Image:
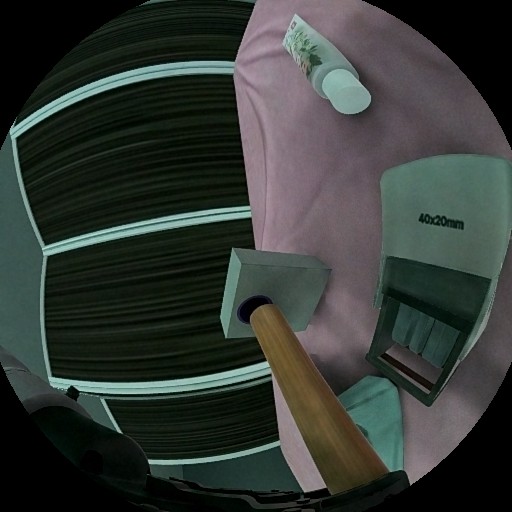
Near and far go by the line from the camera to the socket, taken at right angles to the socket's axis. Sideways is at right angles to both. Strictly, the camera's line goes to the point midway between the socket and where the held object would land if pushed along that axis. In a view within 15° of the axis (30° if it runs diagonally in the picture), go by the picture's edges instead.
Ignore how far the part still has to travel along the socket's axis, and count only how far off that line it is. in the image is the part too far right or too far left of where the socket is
too far right
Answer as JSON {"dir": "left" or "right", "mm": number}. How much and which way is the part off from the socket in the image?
{"dir": "right", "mm": 5.1}
